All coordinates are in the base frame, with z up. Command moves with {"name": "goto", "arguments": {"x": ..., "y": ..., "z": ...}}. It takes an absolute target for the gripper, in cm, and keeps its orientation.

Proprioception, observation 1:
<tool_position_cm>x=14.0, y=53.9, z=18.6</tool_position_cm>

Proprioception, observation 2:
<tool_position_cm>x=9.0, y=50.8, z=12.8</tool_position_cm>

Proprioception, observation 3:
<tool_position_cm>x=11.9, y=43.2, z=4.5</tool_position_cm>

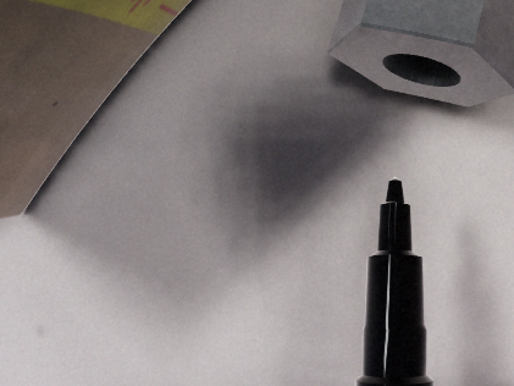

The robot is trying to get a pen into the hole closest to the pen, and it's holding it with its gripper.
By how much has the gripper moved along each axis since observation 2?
x=2.9, y=-7.6, z=-8.3
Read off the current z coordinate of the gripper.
4.5 cm
